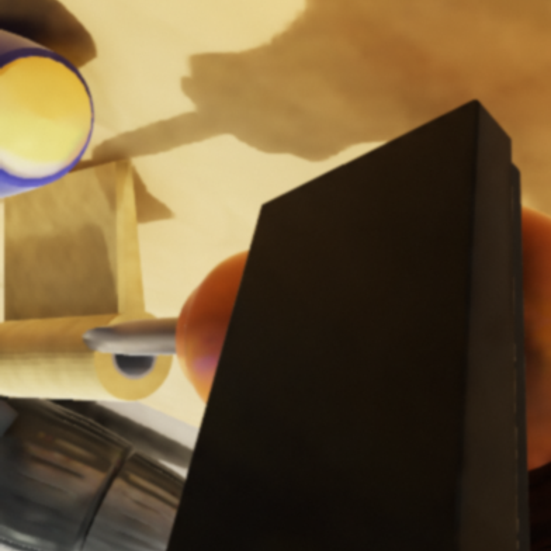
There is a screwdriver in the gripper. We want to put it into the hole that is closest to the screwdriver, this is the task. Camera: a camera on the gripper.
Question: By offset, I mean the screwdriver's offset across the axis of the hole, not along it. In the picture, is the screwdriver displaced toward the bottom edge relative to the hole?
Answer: No

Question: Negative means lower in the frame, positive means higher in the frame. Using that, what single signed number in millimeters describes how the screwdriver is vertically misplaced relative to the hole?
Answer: +3.2 mm

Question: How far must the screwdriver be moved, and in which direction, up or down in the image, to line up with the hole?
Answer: 3.2 mm down

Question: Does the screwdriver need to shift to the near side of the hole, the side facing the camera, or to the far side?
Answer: far

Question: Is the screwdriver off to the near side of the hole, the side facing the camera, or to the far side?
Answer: near

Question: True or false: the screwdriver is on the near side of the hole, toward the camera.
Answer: True
